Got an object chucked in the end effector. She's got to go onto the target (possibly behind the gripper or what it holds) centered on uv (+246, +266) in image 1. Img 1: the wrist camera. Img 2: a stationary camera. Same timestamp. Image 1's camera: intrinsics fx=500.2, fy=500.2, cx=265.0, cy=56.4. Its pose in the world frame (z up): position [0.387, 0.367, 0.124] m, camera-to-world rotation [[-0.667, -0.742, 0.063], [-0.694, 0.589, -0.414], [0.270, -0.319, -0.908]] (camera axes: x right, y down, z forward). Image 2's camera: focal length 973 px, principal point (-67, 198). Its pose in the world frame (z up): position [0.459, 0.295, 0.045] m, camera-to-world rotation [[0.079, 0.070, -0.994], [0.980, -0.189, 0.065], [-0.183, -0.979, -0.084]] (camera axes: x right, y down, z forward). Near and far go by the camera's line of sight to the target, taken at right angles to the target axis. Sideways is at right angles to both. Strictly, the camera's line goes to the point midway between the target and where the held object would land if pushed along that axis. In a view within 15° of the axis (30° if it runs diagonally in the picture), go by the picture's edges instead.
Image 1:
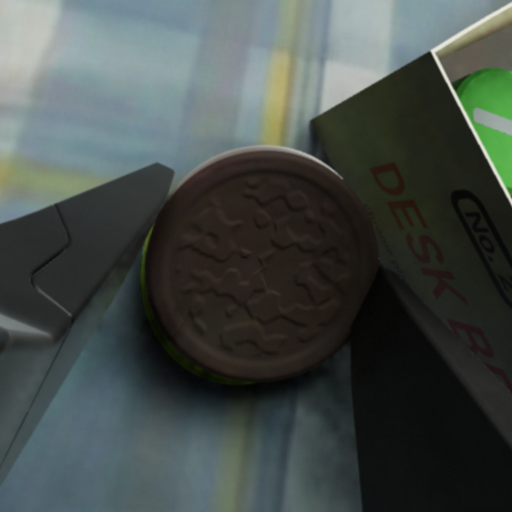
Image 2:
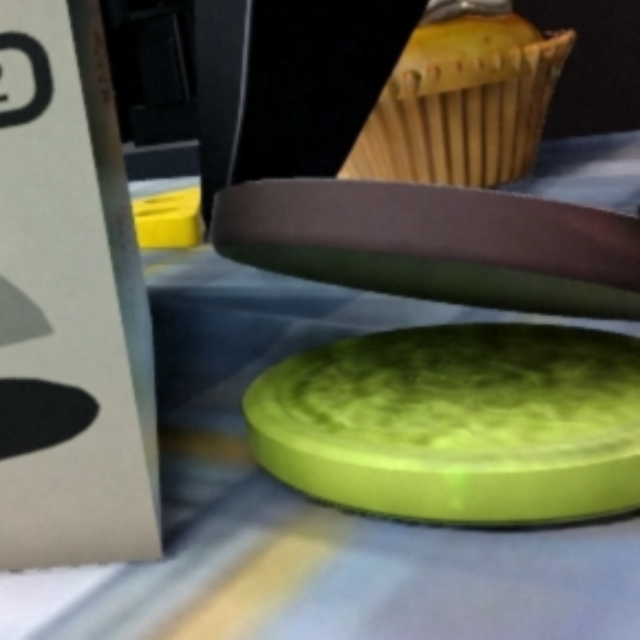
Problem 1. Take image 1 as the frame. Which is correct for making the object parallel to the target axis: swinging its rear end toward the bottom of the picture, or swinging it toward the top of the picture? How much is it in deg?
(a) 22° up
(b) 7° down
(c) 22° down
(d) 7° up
a
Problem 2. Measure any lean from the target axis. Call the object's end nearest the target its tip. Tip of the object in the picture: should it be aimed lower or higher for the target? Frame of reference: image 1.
lower
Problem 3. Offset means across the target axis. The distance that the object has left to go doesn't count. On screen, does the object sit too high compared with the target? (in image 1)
Yes
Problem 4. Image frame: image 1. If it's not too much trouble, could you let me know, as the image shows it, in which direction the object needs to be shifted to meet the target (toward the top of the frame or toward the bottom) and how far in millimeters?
Toward the bottom of the frame, 2.9 mm
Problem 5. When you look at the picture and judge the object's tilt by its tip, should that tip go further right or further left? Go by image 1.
The tip should go further left.
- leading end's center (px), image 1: (261, 254)
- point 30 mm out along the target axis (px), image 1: (288, 277)
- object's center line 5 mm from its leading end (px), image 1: (264, 265)
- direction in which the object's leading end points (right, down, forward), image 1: [-0.10, -0.04, 0.99]
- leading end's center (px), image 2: (429, 283)
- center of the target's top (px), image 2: (456, 378)
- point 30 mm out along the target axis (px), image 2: (415, 98)
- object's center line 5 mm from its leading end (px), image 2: (436, 235)
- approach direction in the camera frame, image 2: [0.18, 0.98, 0.08]
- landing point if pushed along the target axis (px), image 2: (445, 387)
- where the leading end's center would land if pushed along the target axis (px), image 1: (248, 252)
